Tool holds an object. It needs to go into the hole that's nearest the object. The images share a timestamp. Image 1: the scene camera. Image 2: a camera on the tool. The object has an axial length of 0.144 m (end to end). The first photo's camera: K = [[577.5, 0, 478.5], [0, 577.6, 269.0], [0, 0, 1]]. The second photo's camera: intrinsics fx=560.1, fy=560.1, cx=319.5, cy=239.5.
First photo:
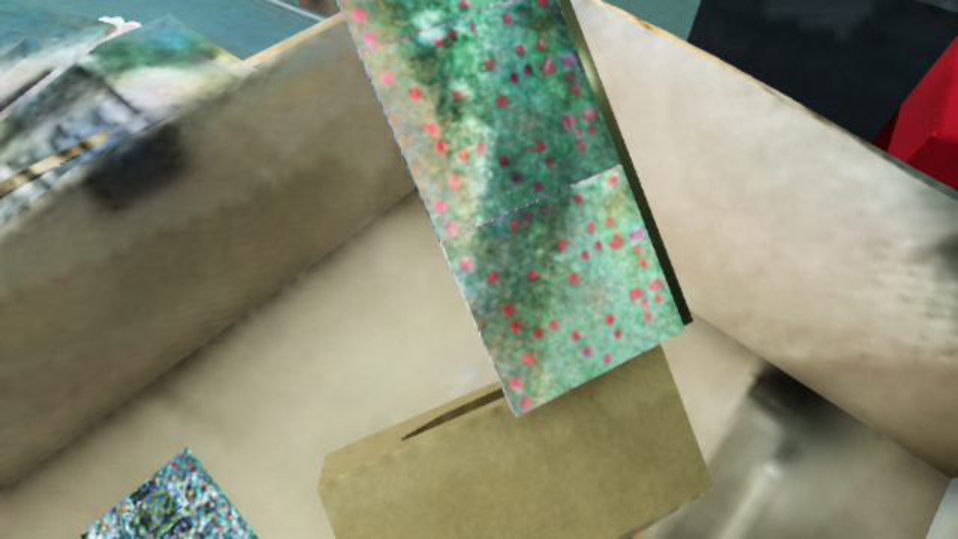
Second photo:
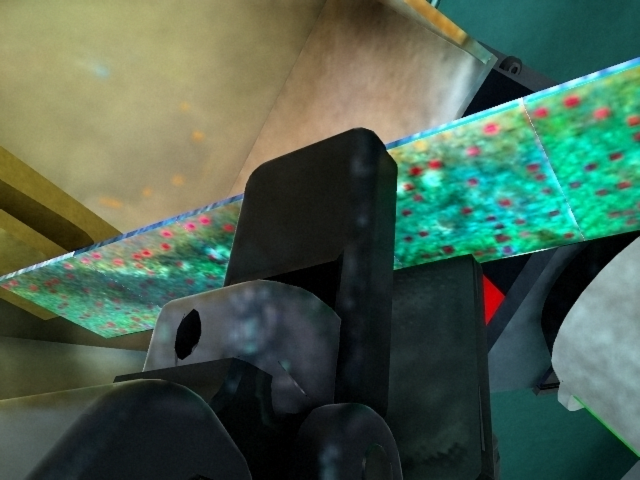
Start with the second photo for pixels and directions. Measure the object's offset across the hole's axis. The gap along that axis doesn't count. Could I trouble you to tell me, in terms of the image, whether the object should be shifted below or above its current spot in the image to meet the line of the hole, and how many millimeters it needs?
Above, 24.2 mm
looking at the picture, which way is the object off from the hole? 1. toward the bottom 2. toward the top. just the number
1
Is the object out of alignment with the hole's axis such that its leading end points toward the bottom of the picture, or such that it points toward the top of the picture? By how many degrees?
up, 1 degree
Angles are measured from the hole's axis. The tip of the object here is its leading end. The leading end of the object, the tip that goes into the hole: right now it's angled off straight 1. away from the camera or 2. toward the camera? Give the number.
1
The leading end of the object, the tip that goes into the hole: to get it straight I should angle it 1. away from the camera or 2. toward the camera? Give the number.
2
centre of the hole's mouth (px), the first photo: [494, 395]
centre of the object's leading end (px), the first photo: [606, 366]
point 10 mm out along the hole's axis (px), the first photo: [475, 344]
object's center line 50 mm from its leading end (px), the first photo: [484, 64]
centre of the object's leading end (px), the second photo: [62, 308]
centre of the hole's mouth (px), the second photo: [31, 211]
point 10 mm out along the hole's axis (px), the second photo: [59, 199]
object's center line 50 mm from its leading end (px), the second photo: [215, 267]
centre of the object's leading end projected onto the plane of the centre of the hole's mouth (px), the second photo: [57, 309]
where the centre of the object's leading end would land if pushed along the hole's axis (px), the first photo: [610, 375]
